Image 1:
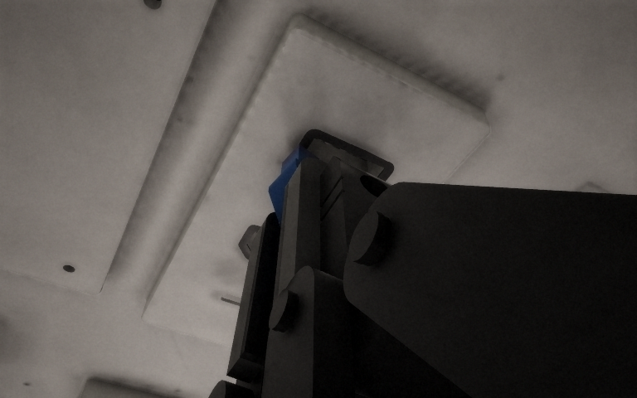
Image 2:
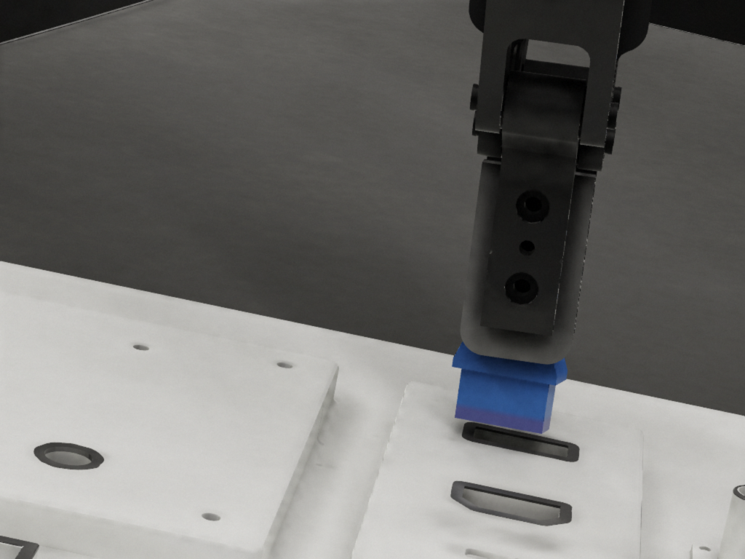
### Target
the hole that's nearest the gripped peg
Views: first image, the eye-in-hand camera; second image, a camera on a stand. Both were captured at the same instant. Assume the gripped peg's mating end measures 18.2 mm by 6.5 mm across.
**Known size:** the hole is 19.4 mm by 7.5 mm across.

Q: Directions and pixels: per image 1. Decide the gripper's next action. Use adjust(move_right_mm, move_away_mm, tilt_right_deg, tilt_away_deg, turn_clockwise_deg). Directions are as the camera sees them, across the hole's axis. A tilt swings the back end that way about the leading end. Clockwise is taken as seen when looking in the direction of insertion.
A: adjust(5.3, -0.2, -1, 9, -11)
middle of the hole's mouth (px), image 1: (343, 163)
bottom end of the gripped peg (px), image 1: (320, 175)
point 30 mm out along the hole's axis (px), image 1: (346, 259)
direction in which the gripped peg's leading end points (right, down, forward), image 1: [0.00, -0.56, 0.83]
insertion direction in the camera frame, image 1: [0.02, -0.68, 0.73]
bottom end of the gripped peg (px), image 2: (501, 423)
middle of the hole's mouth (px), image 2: (521, 441)
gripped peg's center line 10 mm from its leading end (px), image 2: (509, 374)
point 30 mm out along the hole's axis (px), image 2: (550, 301)
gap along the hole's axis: 4 mm
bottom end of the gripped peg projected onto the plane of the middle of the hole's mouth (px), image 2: (498, 441)
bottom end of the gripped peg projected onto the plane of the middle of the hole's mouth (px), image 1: (321, 164)
